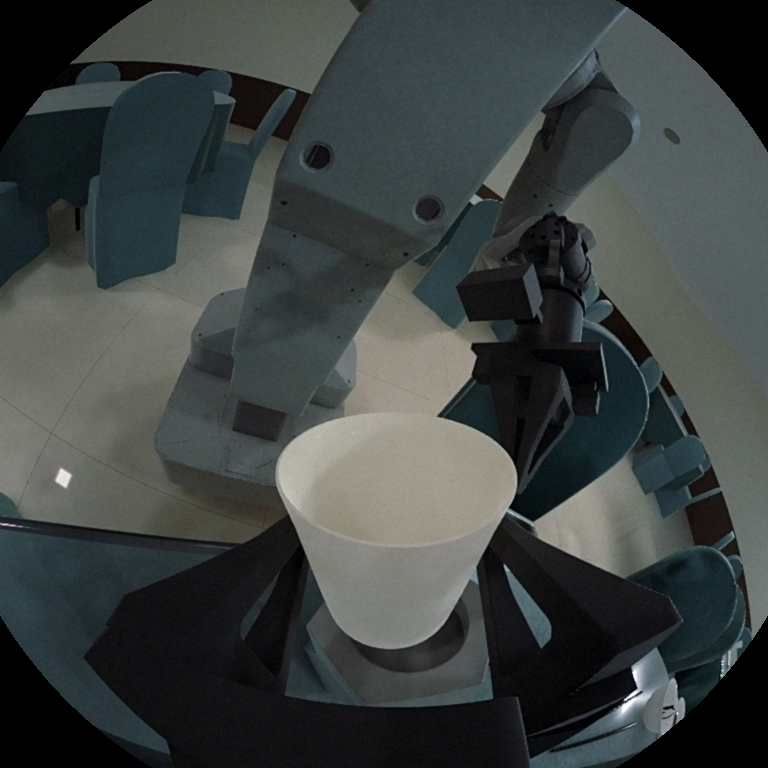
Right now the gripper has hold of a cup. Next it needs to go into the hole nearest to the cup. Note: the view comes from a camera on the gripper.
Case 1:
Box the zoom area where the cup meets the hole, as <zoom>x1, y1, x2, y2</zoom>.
<zoom>150, 358, 560, 768</zoom>
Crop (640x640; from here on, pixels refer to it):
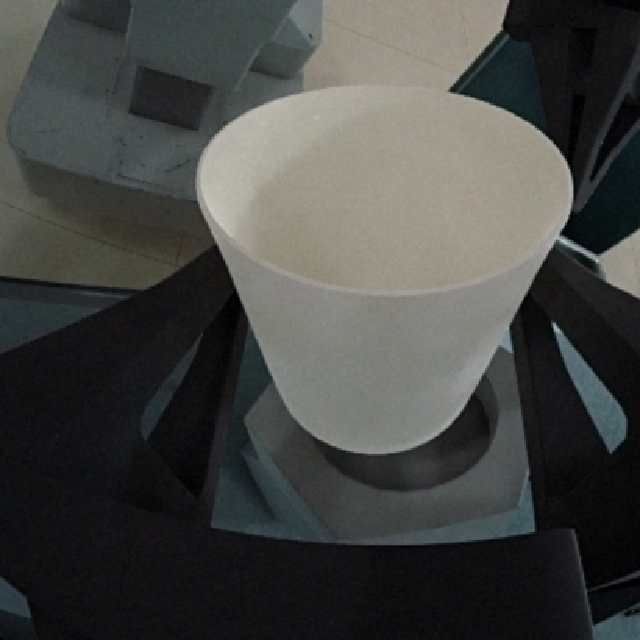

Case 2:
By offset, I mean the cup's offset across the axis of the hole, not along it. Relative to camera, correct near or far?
Far

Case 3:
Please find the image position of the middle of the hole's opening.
x=403, y=407

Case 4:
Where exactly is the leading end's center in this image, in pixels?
x=374, y=377

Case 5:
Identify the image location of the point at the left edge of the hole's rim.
x=307, y=397

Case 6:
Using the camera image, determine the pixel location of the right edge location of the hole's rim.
x=498, y=409

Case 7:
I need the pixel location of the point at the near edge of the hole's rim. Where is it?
x=396, y=491

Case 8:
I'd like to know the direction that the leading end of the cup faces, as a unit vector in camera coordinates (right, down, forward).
[-0.02, 0.95, 0.30]

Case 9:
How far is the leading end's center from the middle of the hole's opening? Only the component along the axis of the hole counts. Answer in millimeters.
24.1 mm

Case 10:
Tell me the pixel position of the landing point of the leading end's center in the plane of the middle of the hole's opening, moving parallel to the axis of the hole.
x=372, y=416
